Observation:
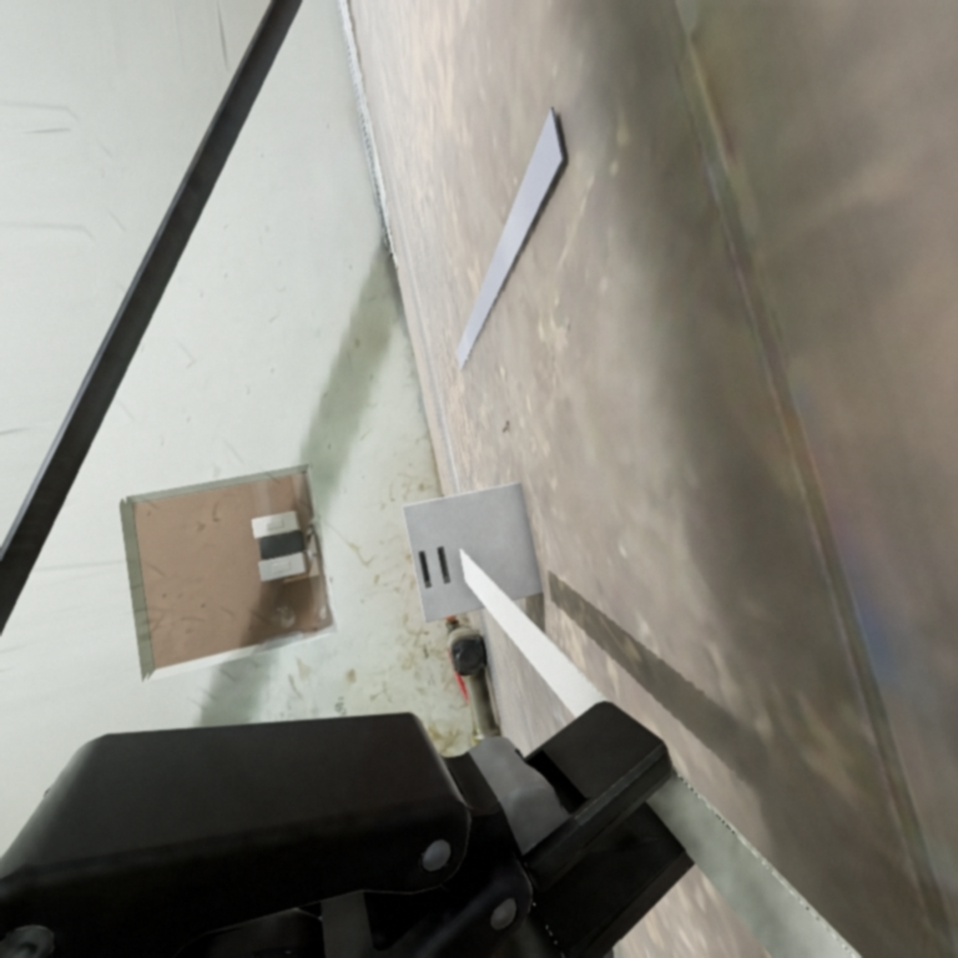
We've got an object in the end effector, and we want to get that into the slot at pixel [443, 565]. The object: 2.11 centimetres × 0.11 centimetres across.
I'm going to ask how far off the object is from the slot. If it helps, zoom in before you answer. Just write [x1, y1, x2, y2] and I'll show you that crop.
[400, 500, 530, 630]
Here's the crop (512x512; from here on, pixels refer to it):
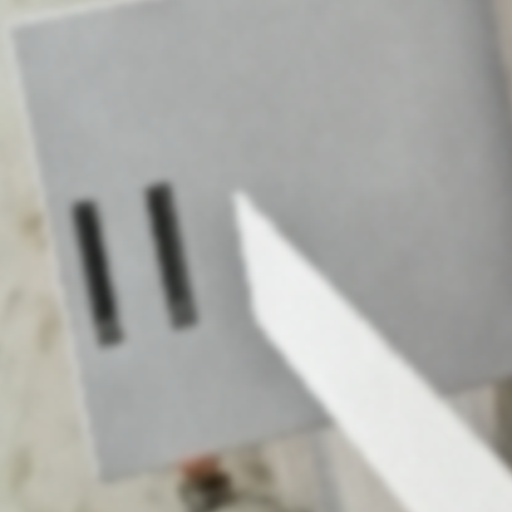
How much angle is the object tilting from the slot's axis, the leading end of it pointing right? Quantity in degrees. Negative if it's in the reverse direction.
-7
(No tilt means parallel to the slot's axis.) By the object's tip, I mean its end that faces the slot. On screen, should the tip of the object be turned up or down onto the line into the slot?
down
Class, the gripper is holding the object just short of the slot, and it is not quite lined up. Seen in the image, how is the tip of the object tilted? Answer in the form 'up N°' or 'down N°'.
up 9°
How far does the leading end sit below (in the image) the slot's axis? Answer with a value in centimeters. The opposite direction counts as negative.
-0.35
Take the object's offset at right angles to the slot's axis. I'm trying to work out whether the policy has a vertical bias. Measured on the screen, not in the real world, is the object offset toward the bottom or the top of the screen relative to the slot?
Top
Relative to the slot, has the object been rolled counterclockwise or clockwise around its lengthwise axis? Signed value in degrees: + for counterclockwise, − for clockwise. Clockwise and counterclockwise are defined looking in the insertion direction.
0
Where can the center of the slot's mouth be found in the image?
(171, 256)
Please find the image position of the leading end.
(248, 256)
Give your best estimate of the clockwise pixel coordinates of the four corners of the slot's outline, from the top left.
(144, 187), (169, 181), (198, 324), (172, 330)
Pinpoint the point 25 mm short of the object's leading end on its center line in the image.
(296, 310)
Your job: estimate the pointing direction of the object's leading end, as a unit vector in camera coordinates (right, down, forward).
[-0.30, -0.11, 0.95]
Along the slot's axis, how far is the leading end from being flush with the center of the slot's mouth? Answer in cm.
Can't tell exactly from nearly end-on: roughly 1.00 to 4.00 cm. A side view would help.
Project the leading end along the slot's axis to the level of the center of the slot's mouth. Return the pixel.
(224, 233)
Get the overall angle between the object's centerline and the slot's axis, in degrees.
11°
